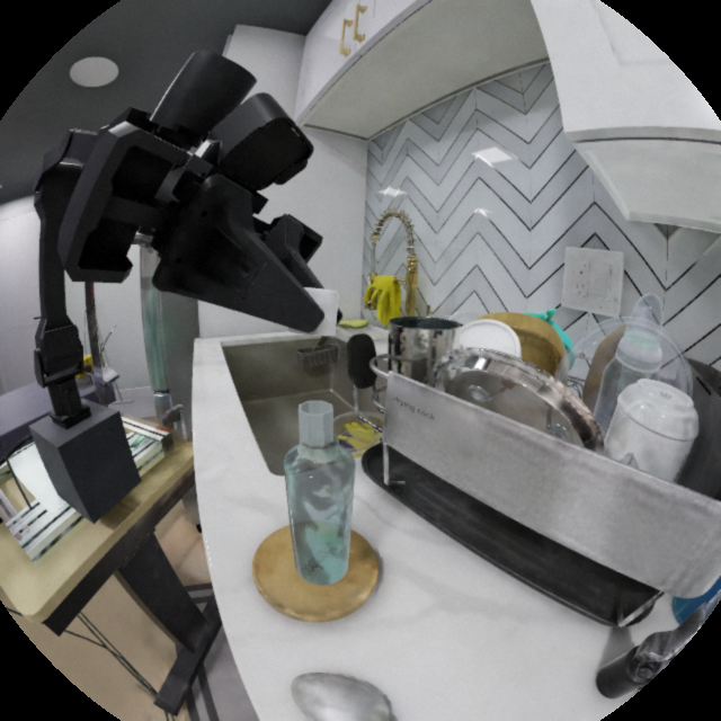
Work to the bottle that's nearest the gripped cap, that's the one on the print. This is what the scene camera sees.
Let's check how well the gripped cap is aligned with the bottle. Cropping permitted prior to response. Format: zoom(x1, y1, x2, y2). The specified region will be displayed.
zoom(240, 250, 450, 460)
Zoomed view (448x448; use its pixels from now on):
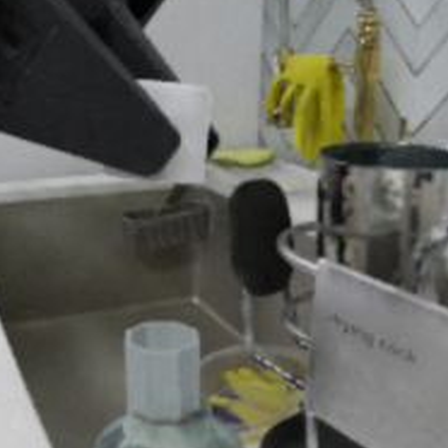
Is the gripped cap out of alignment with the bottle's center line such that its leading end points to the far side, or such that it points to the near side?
near side
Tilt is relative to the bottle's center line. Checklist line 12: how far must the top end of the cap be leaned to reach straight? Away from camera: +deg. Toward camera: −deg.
-7.4°
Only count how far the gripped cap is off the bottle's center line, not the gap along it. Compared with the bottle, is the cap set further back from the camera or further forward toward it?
Further back
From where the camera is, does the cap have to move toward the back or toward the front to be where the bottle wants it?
front
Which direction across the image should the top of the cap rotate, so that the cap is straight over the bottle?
Left
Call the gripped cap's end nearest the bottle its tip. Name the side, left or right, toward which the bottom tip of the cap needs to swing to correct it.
right
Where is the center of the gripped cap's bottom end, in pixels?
(153, 178)
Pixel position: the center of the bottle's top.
(161, 336)
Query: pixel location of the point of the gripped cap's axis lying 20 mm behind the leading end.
(162, 90)
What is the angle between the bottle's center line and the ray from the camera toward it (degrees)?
64.6°
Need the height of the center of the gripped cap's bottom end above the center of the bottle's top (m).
0.0344 m
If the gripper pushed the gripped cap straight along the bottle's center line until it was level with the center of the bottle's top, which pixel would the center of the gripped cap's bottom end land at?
(154, 317)
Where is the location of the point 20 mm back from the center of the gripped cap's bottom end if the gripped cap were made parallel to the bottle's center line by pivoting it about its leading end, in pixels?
(154, 89)
